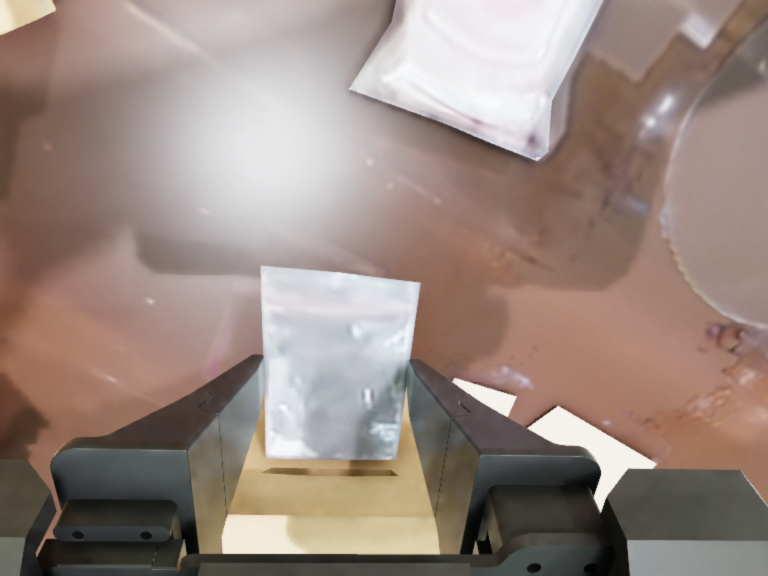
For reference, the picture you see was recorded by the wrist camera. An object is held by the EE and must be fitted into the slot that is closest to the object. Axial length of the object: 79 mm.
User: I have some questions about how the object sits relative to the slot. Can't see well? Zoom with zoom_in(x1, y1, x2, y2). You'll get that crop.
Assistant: zoom_in(200, 230, 490, 520)
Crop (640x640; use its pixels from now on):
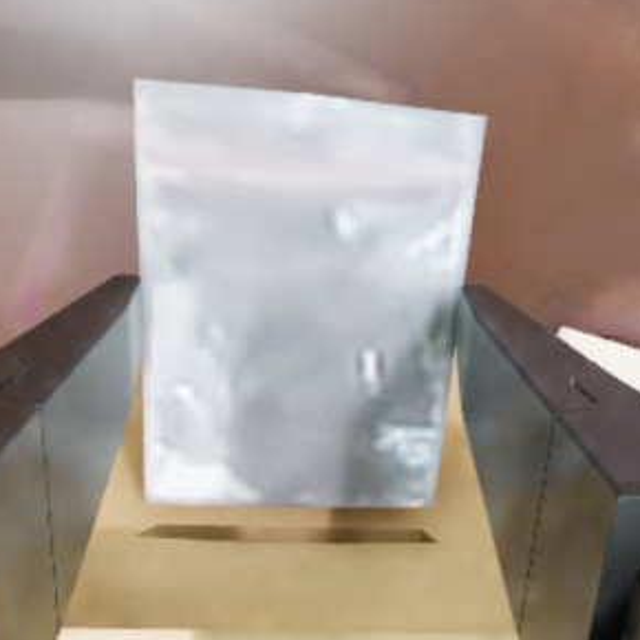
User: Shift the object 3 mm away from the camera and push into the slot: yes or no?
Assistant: No. That move goes the wrong way. Shift the object 3 mm toward the camera. Then slide it straight in.
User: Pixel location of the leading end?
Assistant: (290, 505)
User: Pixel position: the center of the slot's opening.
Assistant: (287, 535)
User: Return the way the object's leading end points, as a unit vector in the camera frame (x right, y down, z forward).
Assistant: [-0.06, 0.87, 0.49]
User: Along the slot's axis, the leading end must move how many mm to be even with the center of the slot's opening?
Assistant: 4 mm
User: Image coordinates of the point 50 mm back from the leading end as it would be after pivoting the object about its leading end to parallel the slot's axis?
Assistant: (303, 257)
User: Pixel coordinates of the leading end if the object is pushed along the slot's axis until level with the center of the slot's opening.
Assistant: (289, 521)
